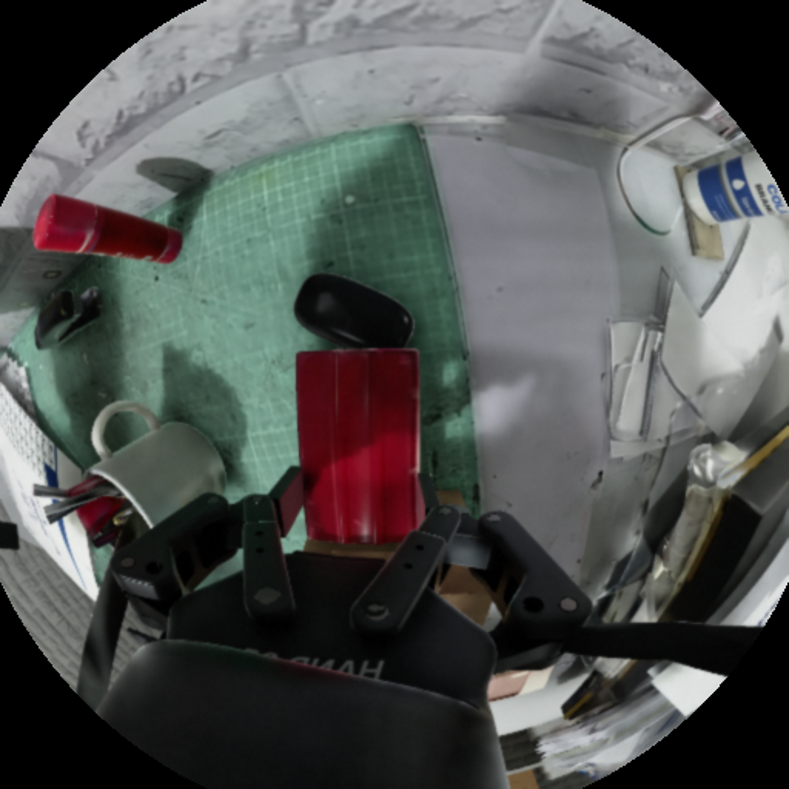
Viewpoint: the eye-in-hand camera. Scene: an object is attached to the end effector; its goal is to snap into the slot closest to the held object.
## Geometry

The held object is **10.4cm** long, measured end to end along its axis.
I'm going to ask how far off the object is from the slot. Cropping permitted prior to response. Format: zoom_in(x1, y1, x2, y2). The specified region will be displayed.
zoom_in(100, 270, 460, 630)
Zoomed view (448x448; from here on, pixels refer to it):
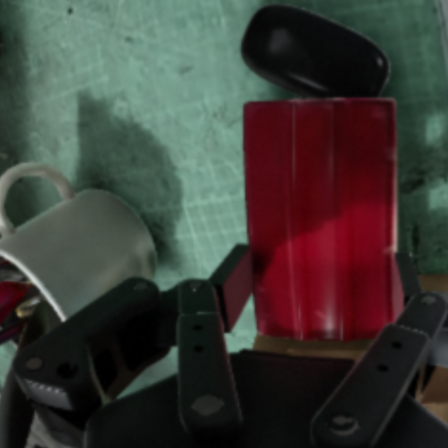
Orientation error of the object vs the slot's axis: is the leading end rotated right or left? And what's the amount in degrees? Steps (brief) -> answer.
Leading end at (324, 339)
50 mm back along its center line: (319, 233)
If it were straight, that would be at (319, 242)
The difference has a component of 0.2 px left
At about 2.54 px/mm, that's 0.2 / 2.54 = 0.1 mm
Its rear end leans asin(0.1 / 50) = 0° that way
So: 0°
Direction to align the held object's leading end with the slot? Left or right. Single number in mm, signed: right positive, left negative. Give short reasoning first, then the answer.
Leading end at (324, 339), slot at (357, 356)
Gap along the axis ≈ 8.1 mm
Pushed straight in, it lands at (325, 352)
Its miss has a component of 31.0 px left
Scale that way ≈ 2.22 px/mm
Offset = 31.0 / 2.22 = 14.0 mm
So: +14.0
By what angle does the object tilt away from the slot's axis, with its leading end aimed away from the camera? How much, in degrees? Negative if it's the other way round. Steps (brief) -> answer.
Leading end at (324, 339)
50 mm back along its center line: (319, 233)
If it were straight, that would be at (319, 242)
The difference has a component of 11.5 px away from the camera
At about 1.15 px/mm, that's 11.5 / 1.15 = 10.0 mm
Its rear end leans asin(10.0 / 50) = 12° that way, so its leading end points toward the camera
So: -12
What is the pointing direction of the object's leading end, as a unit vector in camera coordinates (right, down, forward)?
[0.01, 1.00, 0.05]
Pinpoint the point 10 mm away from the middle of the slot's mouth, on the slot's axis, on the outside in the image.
(356, 341)
